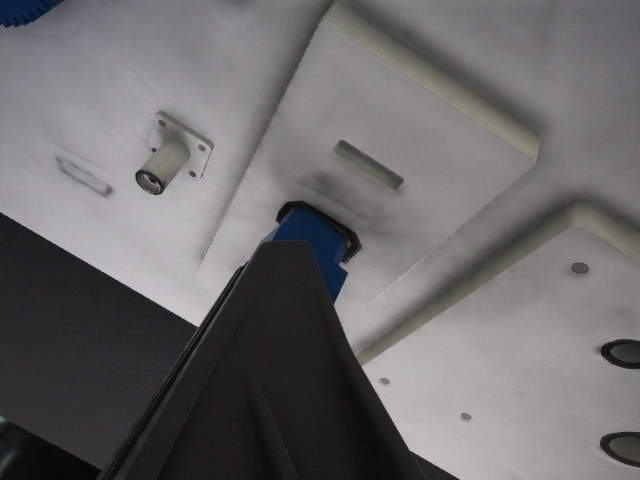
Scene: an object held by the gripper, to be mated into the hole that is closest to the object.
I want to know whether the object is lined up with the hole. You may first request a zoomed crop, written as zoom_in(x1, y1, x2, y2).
zoom_in(260, 170, 420, 330)
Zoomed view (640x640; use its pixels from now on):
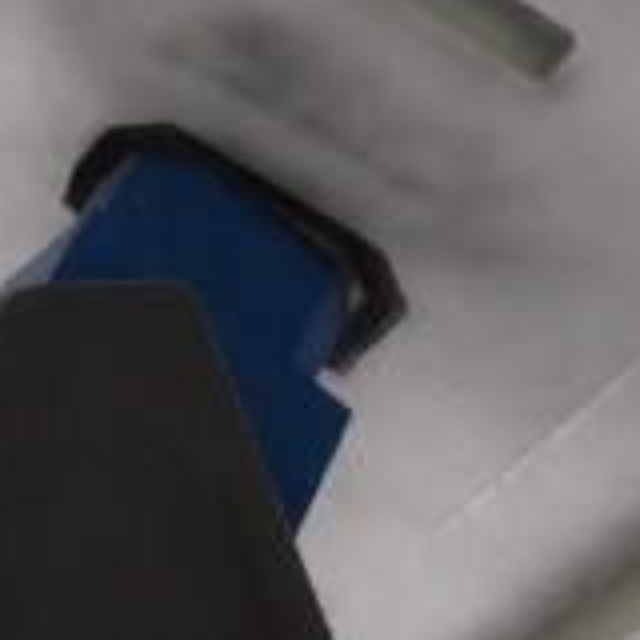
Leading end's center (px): (237, 236)
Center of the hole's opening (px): (238, 239)
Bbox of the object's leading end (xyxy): [99, 143, 347, 337]
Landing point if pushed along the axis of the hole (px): (247, 216)

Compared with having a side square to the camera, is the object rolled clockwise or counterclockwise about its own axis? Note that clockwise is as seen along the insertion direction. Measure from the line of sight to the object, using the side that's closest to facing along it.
Clockwise

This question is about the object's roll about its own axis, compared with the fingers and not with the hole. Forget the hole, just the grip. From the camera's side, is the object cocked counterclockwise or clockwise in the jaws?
clockwise

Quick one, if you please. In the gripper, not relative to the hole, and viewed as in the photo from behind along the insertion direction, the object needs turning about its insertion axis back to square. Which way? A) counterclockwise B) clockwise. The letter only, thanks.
A

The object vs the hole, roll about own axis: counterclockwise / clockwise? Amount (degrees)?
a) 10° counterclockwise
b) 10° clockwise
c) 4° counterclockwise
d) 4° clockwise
b

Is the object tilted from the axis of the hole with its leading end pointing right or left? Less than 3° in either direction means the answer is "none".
none

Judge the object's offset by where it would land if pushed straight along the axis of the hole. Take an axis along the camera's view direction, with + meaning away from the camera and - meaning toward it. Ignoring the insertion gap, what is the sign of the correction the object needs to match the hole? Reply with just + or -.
+

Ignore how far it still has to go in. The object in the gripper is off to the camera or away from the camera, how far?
To the camera, 3 mm.
